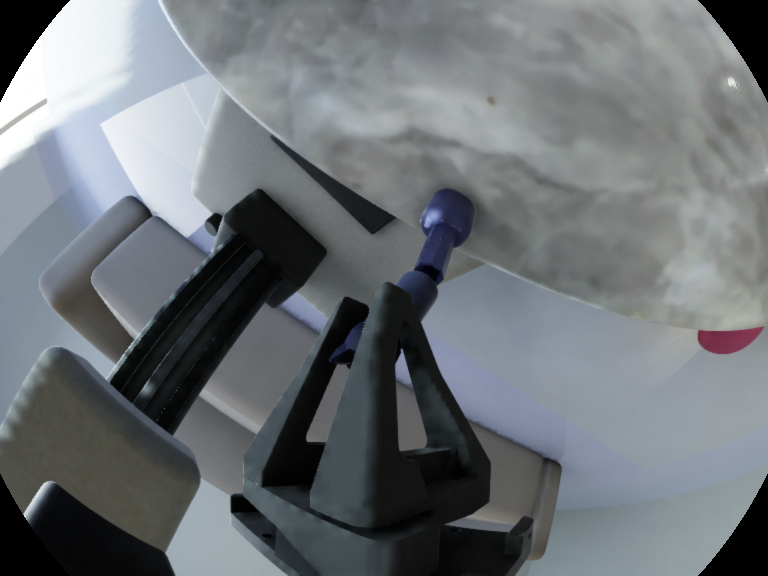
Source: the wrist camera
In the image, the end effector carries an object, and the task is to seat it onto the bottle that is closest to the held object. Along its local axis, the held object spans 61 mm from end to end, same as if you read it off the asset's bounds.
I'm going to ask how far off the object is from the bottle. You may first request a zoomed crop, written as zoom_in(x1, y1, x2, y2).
zoom_in(380, 240, 480, 340)
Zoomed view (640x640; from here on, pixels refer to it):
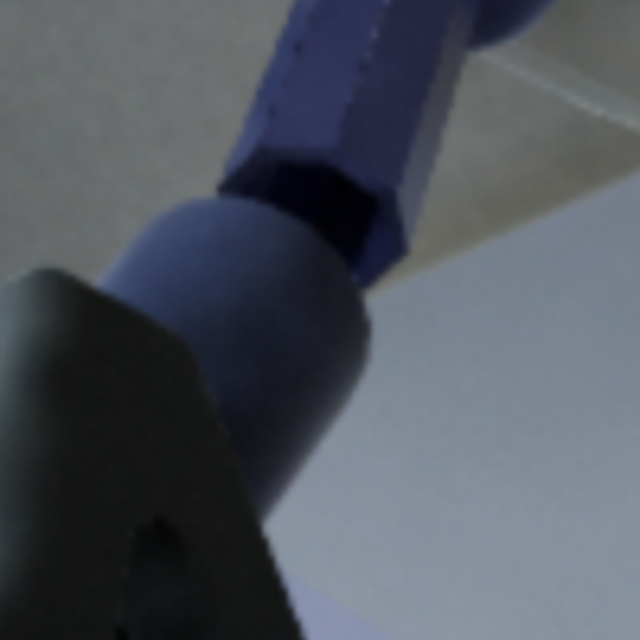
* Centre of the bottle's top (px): (310, 222)
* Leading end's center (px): (245, 314)
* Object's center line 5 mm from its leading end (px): (220, 348)
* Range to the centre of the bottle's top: 14.9 cm
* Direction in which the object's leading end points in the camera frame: [0.47, -0.49, 0.74]
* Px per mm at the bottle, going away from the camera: 9.0
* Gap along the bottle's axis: 9.8 mm
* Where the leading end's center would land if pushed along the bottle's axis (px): (279, 230)
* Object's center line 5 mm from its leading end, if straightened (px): (227, 360)
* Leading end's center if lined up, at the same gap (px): (278, 307)
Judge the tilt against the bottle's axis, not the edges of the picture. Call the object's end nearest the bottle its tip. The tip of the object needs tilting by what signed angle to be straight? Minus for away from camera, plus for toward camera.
+11°
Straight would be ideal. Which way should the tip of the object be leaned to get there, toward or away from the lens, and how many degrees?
Toward the lens, 11°
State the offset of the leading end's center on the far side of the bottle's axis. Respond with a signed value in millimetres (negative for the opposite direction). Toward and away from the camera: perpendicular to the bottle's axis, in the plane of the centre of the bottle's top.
2.1
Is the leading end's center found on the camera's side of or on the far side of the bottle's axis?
Far side
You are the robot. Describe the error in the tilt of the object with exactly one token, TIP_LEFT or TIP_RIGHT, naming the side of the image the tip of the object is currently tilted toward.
TIP_RIGHT
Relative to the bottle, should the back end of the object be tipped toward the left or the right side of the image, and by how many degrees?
Toward the right side, 9 degrees
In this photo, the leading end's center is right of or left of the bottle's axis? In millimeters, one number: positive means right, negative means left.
-2.1
